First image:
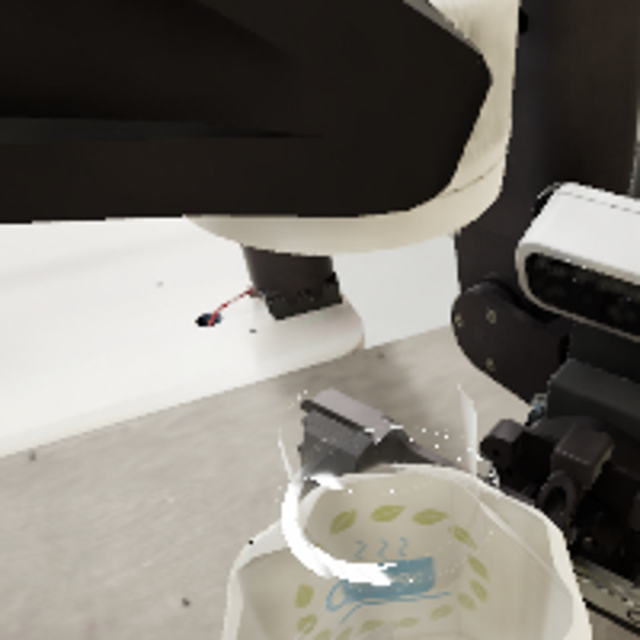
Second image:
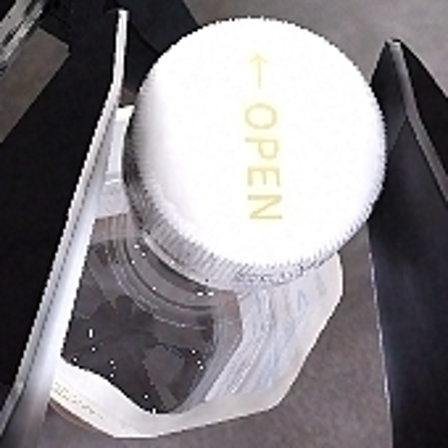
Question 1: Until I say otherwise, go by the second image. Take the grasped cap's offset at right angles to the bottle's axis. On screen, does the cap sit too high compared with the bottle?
No

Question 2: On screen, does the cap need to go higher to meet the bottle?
Yes

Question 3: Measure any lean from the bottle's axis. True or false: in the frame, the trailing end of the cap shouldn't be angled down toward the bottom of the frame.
False

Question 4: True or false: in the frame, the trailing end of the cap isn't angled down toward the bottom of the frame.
True

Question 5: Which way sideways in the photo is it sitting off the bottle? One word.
left

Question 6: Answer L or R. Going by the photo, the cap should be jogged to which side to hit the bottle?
R

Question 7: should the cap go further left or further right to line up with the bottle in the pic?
further right
